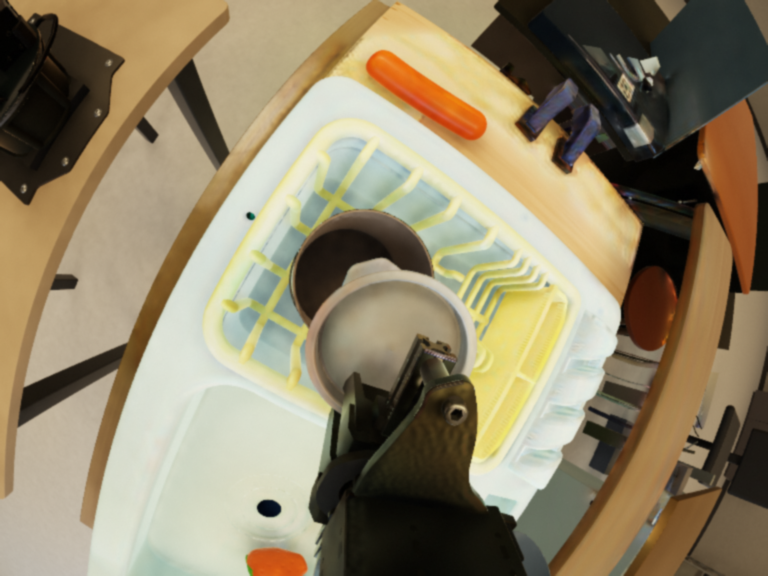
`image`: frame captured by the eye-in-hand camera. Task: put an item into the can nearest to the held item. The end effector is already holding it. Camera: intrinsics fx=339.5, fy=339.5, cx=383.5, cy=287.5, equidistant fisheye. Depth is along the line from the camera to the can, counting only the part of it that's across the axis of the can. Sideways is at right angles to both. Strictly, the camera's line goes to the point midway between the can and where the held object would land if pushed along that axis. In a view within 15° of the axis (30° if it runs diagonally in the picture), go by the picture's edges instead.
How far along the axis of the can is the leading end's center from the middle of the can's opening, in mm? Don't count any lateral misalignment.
Unclear when looking along the axis: probably 1 to 17 mm. A look from the side would settle it.

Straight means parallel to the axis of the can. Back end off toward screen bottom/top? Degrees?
Toward screen bottom, 17°

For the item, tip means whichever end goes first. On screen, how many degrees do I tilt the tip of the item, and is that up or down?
17°, down

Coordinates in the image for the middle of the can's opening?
[366, 282]

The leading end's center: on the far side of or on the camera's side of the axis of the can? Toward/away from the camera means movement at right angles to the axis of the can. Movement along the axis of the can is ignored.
far side

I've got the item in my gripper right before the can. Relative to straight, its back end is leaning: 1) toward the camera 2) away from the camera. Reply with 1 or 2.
1

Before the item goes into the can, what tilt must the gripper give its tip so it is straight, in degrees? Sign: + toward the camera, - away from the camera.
+6°

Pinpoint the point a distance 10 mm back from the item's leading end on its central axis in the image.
[393, 357]

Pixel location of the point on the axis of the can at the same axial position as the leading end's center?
[374, 282]

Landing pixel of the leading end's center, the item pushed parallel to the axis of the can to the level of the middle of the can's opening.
[381, 340]

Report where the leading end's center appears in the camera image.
[390, 346]

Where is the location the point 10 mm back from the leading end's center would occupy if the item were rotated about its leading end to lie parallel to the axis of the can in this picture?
[398, 351]

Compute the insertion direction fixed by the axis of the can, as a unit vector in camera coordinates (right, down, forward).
[-0.28, -0.02, 0.96]
